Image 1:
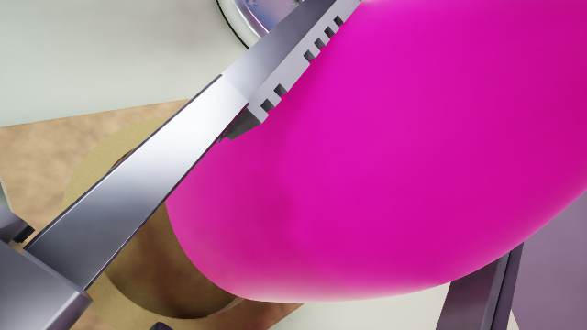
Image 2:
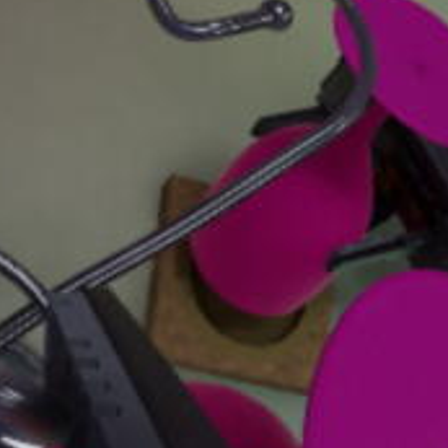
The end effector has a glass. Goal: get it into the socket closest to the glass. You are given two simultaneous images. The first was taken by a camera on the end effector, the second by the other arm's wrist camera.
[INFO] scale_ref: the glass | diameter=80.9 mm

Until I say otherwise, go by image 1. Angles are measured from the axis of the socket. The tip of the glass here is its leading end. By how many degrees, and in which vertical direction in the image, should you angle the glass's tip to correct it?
7° down
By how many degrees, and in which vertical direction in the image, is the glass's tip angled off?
7° up
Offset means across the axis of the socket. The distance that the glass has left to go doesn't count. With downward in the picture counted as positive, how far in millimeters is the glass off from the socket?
-3.4 mm
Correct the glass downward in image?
Yes
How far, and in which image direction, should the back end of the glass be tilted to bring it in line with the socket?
5° to the left
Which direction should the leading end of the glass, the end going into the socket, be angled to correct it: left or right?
right
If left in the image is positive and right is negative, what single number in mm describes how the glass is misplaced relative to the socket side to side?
-15.4 mm
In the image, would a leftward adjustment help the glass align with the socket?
Yes
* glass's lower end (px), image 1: [270, 188]
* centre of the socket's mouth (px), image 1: [196, 218]
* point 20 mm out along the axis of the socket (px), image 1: [212, 205]
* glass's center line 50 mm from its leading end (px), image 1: [368, 152]
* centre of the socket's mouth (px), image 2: [251, 280]
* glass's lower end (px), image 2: [256, 248]
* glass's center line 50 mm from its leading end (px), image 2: [295, 206]
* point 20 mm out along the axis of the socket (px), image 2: [264, 272]
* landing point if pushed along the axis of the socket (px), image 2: [230, 267]
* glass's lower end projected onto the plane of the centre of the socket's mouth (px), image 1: [229, 217]
